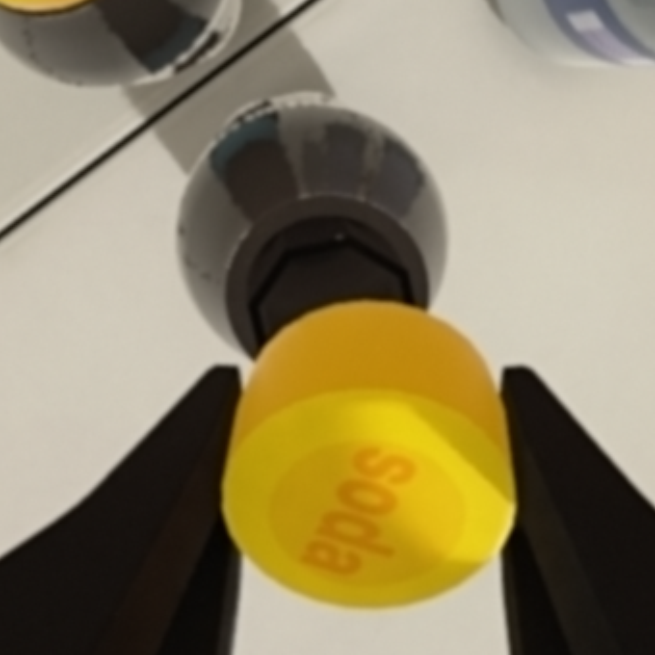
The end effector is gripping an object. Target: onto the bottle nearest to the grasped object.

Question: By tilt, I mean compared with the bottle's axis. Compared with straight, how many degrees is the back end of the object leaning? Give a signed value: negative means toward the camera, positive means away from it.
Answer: +11°
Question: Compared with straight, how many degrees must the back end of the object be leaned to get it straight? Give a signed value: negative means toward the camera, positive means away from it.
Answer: -11°
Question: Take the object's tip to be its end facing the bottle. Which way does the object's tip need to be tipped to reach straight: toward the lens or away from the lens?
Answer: Away from the lens, by 11°.
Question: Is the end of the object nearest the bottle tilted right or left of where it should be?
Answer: right
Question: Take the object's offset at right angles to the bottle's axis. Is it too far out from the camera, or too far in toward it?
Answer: Too far out from the camera, 5 mm.
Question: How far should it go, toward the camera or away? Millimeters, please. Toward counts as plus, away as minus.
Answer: +5 mm
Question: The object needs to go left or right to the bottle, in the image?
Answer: Left
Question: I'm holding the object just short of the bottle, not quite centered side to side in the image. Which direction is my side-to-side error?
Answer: Rightward.
